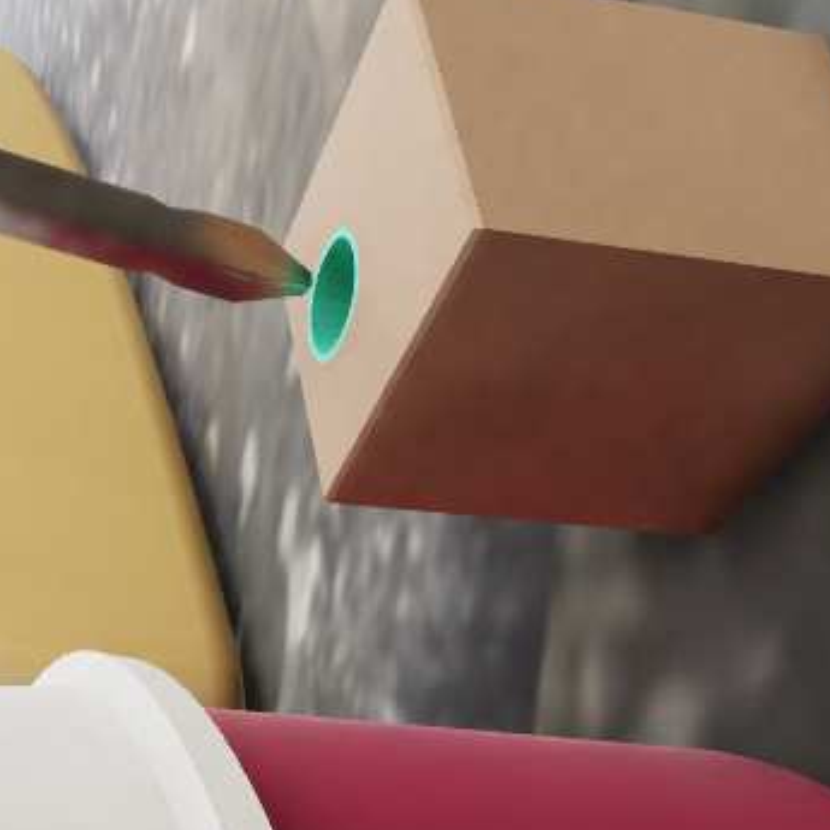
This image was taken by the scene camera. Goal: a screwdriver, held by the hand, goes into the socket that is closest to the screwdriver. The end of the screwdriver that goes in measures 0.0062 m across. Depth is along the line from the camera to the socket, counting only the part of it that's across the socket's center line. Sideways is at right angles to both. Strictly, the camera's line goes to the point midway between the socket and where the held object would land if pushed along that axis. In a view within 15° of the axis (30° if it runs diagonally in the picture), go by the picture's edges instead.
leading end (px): (312, 285)
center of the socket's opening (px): (332, 296)
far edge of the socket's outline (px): (313, 293)
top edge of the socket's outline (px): (343, 236)
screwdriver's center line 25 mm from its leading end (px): (64, 212)
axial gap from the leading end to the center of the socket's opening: 1.8 mm
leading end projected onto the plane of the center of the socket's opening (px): (330, 288)
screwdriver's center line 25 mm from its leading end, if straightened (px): (45, 252)
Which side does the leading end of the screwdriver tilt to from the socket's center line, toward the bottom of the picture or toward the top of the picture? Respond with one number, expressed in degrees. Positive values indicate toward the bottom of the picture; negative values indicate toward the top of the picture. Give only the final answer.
+7
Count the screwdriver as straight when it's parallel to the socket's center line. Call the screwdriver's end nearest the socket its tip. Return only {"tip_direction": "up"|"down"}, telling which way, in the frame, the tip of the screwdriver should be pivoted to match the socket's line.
{"tip_direction": "up"}
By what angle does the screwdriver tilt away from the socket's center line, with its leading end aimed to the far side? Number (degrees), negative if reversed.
+10
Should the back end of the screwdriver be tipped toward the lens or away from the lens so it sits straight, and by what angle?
Away from the lens, 10°
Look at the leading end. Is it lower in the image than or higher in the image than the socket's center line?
higher
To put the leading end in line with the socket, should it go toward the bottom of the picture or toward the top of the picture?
down
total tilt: 12°
